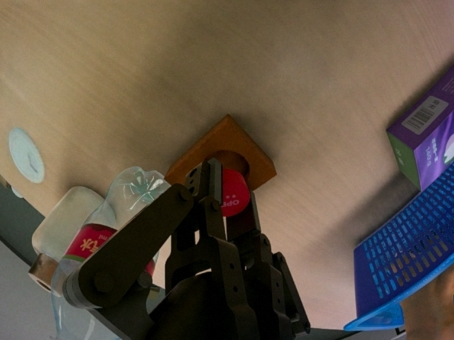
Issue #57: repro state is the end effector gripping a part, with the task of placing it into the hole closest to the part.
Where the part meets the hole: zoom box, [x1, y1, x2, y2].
[170, 130, 270, 230]
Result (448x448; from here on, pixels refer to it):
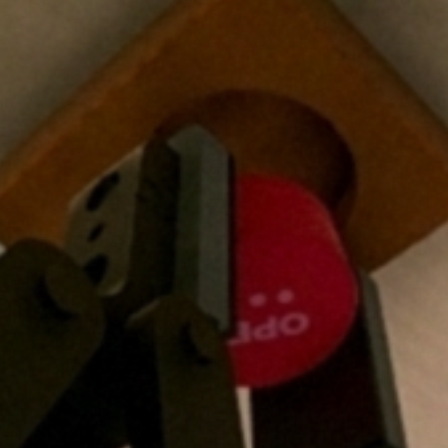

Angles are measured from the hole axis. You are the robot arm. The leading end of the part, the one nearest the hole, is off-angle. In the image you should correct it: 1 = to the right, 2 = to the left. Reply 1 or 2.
1

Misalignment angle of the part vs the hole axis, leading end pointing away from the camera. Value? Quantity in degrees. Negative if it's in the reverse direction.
+1.6

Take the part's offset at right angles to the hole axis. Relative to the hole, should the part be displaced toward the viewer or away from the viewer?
Toward the viewer

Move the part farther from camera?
No

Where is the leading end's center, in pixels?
[242, 256]

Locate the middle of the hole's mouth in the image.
[247, 187]

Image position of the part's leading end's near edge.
[248, 174]

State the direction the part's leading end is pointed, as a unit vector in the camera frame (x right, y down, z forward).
[-0.19, -0.51, 0.84]

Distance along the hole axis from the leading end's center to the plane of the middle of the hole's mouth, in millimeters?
11 mm

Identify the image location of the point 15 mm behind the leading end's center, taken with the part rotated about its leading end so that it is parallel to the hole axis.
[237, 320]

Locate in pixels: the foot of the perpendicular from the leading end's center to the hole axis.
[243, 228]

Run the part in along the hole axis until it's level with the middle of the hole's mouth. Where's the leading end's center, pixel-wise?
[245, 215]
